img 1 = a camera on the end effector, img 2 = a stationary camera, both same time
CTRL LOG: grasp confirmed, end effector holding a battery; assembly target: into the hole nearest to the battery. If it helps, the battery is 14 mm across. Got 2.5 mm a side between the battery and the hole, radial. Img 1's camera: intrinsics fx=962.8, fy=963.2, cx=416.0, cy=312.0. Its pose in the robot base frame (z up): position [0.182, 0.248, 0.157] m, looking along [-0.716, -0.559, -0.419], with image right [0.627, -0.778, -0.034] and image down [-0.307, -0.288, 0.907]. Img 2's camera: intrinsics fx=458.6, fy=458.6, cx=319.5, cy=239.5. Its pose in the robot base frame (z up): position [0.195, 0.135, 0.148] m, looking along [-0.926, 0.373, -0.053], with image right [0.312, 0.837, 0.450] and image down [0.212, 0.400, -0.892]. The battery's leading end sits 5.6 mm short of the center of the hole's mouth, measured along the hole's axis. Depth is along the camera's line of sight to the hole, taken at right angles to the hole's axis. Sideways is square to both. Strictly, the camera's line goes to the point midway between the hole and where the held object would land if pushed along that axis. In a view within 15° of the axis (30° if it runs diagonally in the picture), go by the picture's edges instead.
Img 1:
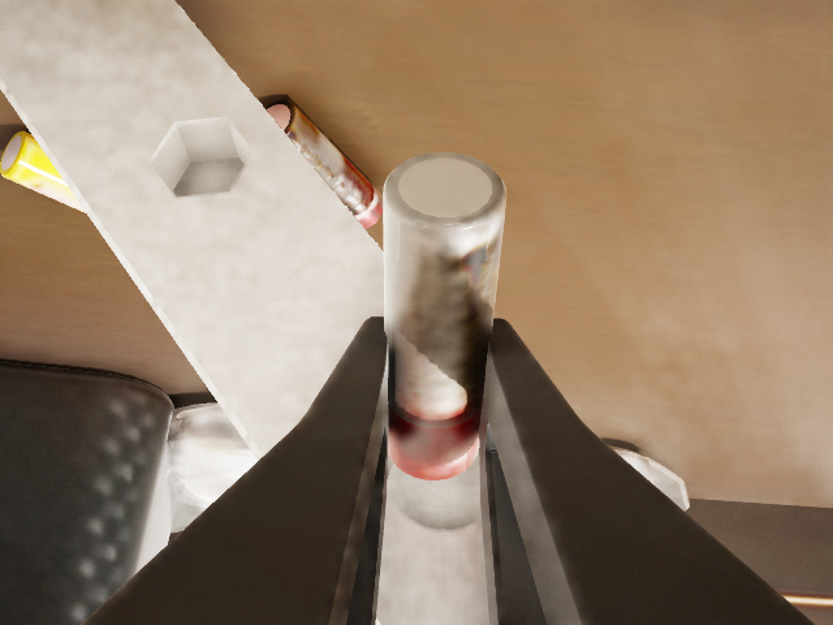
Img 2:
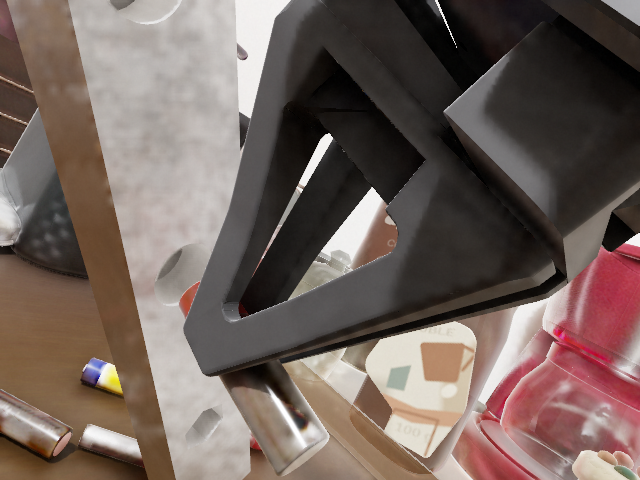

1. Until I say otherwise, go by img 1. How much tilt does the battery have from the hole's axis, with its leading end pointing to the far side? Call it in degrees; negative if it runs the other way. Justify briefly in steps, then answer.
If it were straight, the battery would be seen about 17° from end-on
It's seen about 36° from end-on
Its back end leans 36 - 17 = 19° to the far side, so its leading end points to the near side
So: -19
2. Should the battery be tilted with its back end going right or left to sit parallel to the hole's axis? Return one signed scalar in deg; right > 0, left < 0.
-1
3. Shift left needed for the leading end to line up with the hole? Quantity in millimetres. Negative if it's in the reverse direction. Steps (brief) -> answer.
Leading end at (432,447), hole at (443,468)
Gap along the axis ≈ 5.6 mm
Pushed straight in, it lands at (431,458)
Its miss has a component of 12.3 px left
Scale that way ≈ 6.42 px/mm
Offset = 12.3 / 6.42 = 1.9 mm
So: -1.9
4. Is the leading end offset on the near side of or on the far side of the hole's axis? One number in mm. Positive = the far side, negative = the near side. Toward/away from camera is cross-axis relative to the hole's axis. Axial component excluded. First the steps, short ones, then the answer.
Img 1: leading end at (432,447), hole at (443,468)
Img 2: leading end at (200,290), hole at (185,275)
Let g be the gap along the axis, d the offset away from img 1's camera, and s the offset to the right in img 1
s ≈ -1.9 mm
In img 1 it looks 3.1 mm out along the axis: 0.27 g + 0.96 d + 0.02 s = 3.1
In img 2 it looks 5.8 mm out along the axis: 0.77 g + 0.2 d - 0.61 s = 5.8
Solving: g = 5.6 mm, d = 1.7 mm
So: 1.7
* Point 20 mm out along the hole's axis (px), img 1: (445,429)
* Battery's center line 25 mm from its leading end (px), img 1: (437,336)
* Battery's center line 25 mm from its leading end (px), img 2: (247,365)
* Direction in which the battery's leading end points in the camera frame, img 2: [-0.58, -0.68, 0.45]
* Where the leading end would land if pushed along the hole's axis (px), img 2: (187,281)
